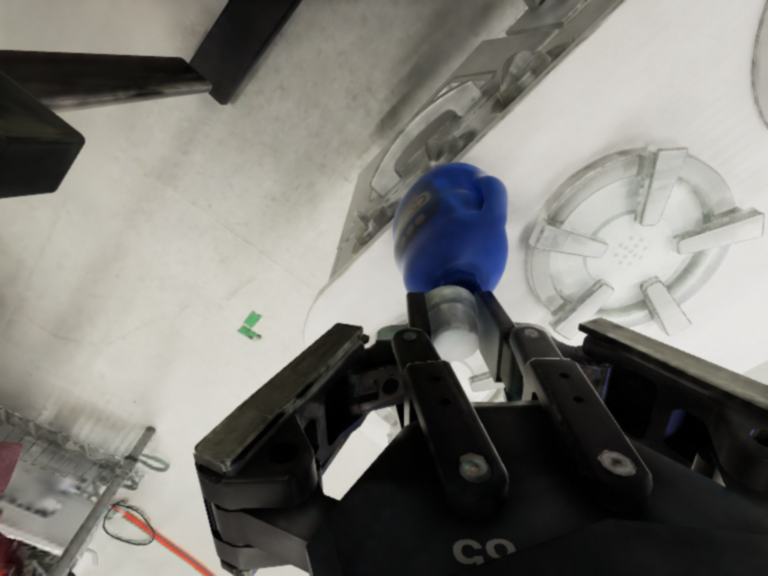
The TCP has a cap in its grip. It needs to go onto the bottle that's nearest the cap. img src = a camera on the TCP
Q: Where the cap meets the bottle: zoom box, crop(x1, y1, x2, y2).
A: crop(370, 240, 490, 360)
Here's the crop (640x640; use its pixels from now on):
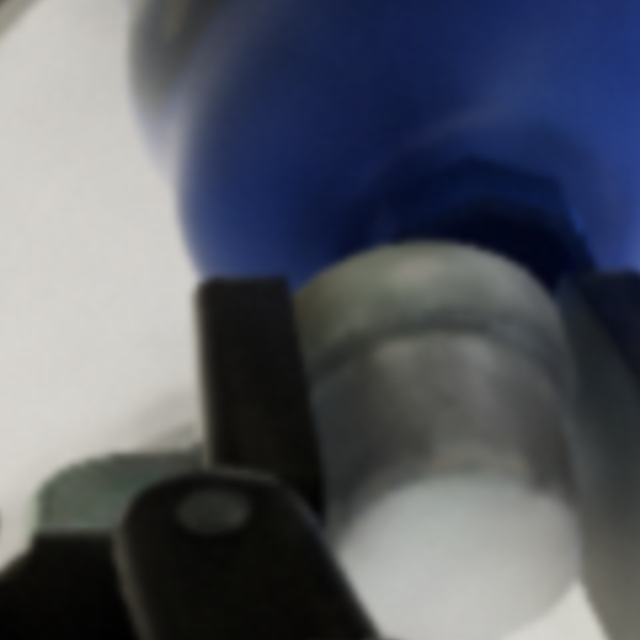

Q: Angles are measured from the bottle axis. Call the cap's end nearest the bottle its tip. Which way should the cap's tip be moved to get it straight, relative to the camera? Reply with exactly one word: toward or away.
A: away

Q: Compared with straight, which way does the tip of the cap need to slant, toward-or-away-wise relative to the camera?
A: Away from the camera

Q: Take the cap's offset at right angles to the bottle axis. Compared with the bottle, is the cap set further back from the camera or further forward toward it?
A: Further back

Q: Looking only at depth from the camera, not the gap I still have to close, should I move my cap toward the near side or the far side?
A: Toward the near side.
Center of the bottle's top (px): (485, 301)
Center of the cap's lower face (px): (410, 358)
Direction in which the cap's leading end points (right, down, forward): [-0.02, -0.60, 0.80]
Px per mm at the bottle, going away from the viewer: 10.4
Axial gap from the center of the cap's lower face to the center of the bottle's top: 2.4 mm
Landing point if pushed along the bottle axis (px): (407, 341)
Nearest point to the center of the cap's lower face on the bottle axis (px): (489, 317)
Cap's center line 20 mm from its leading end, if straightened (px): (442, 506)
